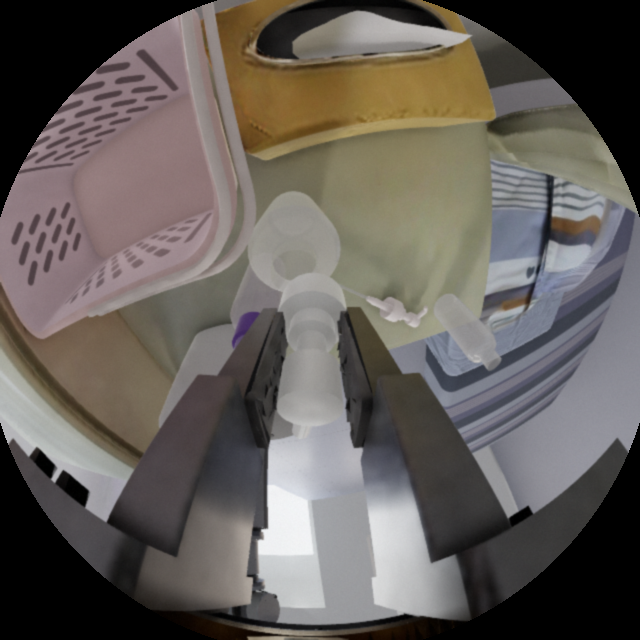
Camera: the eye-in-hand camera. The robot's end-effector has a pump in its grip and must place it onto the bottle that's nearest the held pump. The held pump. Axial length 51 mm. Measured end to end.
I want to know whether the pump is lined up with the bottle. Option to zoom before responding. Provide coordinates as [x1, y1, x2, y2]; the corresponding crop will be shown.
[140, 150, 460, 470]
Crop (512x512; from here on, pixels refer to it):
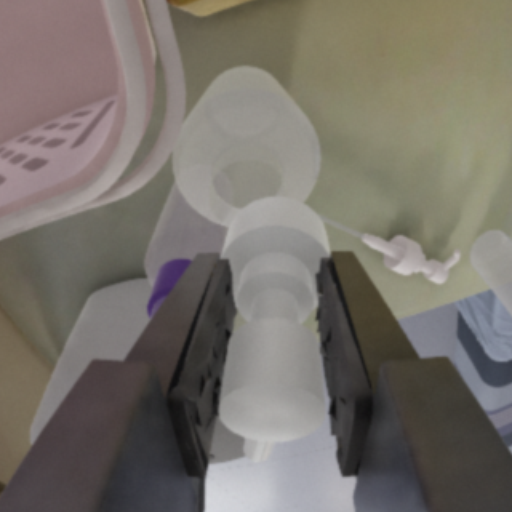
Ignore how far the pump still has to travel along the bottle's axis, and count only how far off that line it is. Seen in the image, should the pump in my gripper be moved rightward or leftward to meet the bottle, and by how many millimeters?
Leftward, 5.7 mm
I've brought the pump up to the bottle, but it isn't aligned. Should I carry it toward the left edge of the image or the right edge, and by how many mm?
The left edge, 5.7 mm
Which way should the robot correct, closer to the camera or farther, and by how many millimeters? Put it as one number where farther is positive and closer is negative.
-11.8 mm
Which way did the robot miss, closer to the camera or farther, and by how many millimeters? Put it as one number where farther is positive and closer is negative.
+11.8 mm
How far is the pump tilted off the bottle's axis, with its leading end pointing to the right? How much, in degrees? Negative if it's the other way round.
7
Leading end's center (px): x=277, y=241
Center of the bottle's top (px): x=247, y=177
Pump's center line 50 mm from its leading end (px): x=269, y=419
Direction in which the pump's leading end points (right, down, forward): [0.00, -0.59, 0.81]
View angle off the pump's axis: 32 deg
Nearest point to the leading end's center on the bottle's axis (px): x=248, y=201
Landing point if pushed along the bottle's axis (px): x=272, y=212
